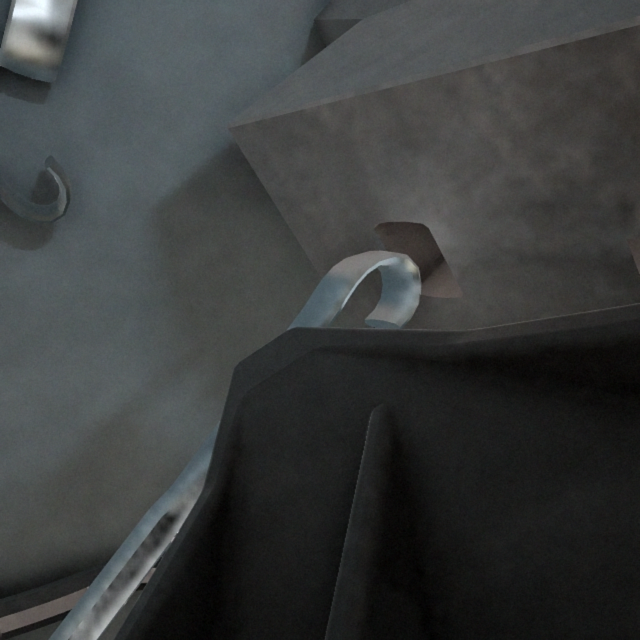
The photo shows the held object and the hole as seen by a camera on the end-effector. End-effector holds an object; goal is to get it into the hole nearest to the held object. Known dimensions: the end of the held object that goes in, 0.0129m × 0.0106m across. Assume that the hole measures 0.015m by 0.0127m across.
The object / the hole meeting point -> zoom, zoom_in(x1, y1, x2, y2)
zoom_in(300, 180, 500, 380)
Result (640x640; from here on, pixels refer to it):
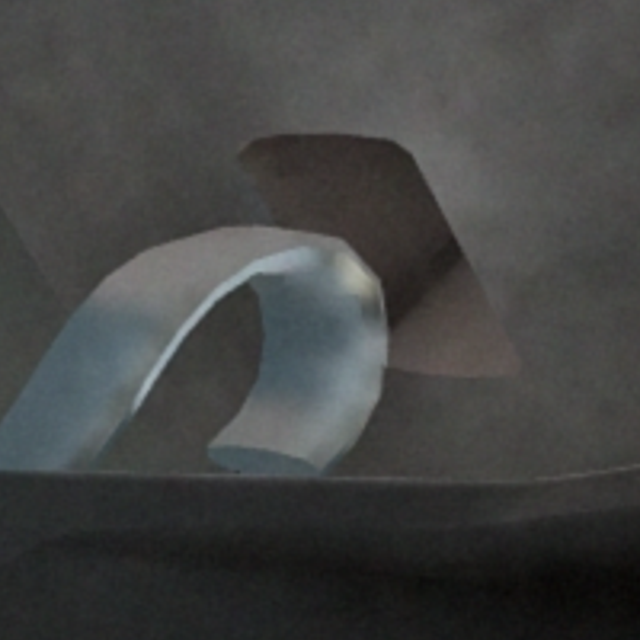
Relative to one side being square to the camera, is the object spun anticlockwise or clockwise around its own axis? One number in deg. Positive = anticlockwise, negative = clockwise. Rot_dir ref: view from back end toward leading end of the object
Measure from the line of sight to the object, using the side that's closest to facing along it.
-26
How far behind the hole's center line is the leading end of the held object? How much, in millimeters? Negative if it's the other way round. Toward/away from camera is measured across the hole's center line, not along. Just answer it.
+3
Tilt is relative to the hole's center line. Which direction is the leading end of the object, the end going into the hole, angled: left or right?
left
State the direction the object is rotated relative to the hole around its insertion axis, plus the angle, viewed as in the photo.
counterclockwise, 7°
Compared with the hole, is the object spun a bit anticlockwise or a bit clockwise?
anticlockwise
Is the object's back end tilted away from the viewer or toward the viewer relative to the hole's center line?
away
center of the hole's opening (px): [376, 257]
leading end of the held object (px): [312, 254]
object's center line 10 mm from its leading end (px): [198, 406]
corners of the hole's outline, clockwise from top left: [225, 135], [400, 131], [532, 384], [355, 366]
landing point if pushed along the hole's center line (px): [320, 246]
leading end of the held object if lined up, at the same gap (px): [368, 265]
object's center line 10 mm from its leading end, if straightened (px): [186, 381]
